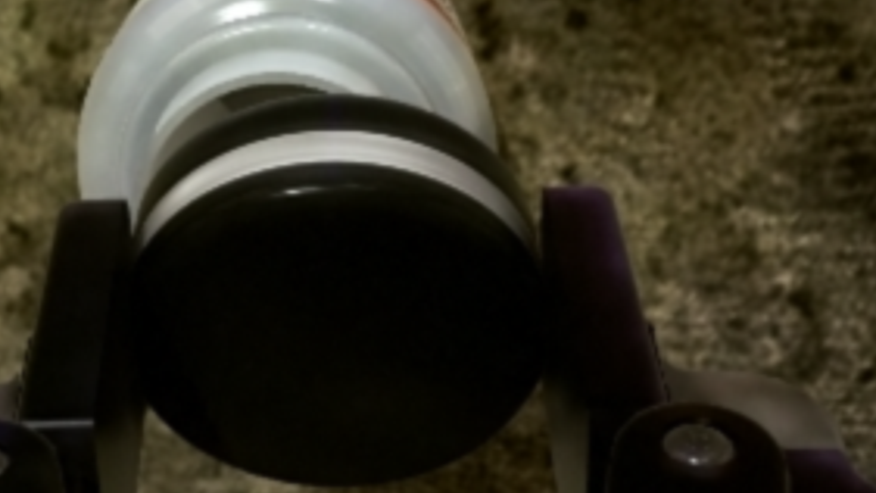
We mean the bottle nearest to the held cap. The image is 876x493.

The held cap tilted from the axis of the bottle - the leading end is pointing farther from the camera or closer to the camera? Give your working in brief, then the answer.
Leading end at (333, 246)
10 mm back along its center line: (334, 320)
If it were straight, that would be at (333, 278)
The difference has a component of 45.0 px farther from the camera
At about 10.18 px/mm, that's 45.0 / 10.18 = 4.4 mm
Its tail end leans asin(4.4 / 10) = 26° that way, so its leading end points closer to the camera
=> closer

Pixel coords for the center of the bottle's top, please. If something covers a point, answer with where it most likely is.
(278, 219)

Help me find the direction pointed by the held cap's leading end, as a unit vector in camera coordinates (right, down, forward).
[0.04, -0.56, 0.83]

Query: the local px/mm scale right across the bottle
9.4

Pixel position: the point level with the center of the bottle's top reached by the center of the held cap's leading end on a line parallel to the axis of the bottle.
(333, 217)
